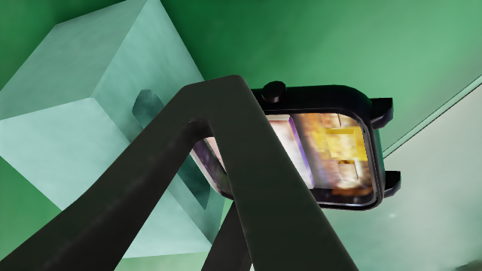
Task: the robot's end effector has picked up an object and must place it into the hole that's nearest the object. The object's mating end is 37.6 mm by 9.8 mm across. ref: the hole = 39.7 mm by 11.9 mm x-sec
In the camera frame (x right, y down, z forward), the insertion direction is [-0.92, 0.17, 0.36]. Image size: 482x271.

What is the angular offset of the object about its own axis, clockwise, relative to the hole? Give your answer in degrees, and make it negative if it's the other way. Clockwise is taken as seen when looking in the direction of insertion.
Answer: -3
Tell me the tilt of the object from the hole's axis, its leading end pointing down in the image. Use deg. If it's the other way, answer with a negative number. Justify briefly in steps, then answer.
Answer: Leading end at (189, 148)
50 mm back along its center line: (386, 150)
If it were straight, that would be at (384, 113)
The difference has a component of 36.7 px down in the image
At about 4.55 px/mm, that's 36.7 / 4.55 = 8.1 mm
Its back end leans asin(8.1 / 50) = 9° that way, so its leading end points up in the image
So: -9
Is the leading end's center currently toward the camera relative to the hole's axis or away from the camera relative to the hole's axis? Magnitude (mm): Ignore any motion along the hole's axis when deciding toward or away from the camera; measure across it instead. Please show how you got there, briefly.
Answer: Leading end at (189, 148), hole at (178, 149)
Gap along the axis ≈ 2.2 mm
Pushed straight in, it lands at (182, 149)
Its miss has a component of 4.2 px away from the camera
Scale that way ≈ 1.87 px/mm
Offset = 4.2 / 1.87 = 2.2 mm
So: 2.2 mm away
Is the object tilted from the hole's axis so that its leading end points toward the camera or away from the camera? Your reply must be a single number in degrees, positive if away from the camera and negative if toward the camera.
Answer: 5
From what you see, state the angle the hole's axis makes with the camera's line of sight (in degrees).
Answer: 60
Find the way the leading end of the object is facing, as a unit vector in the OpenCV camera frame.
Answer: [-0.90, 0.00, 0.43]
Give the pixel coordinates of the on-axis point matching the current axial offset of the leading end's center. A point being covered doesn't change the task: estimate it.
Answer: (185, 148)
